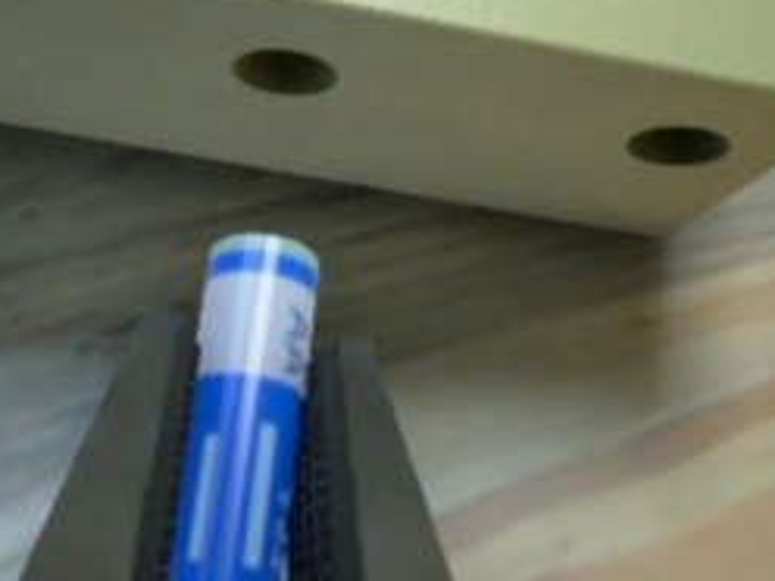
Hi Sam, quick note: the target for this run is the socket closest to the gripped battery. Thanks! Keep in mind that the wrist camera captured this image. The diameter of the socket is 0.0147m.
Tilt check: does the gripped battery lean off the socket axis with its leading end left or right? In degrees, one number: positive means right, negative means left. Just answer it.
+1

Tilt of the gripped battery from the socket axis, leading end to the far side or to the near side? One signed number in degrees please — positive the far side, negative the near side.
+5

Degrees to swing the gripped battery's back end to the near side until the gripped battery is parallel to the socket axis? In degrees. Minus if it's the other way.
-5
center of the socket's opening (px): (284, 73)
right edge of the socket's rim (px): (338, 79)
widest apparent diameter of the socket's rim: 107 px
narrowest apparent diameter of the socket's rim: 45 px
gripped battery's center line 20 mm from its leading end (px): (244, 407)
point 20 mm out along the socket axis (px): (269, 210)
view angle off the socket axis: 65 deg
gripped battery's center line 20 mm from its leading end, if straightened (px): (247, 412)
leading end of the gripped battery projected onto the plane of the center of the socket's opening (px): (286, 72)
